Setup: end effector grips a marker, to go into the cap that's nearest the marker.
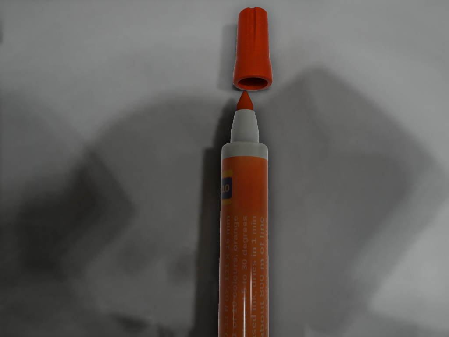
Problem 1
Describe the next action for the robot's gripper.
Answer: Swing the marker's tail end 3° to the far side, pivoting on its leading end. Shift the marker 3 mm right. Then push it straight in.
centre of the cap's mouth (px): (252, 83)
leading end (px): (245, 91)
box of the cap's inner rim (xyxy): [237, 77, 267, 89]
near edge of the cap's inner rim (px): (252, 77)
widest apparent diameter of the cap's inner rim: 30 px
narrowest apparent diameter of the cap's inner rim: 12 px
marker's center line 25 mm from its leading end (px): (244, 156)
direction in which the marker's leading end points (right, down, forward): [0.02, -0.98, 0.22]
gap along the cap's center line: 3 mm
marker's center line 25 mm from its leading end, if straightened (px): (244, 157)
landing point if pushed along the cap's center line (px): (245, 83)
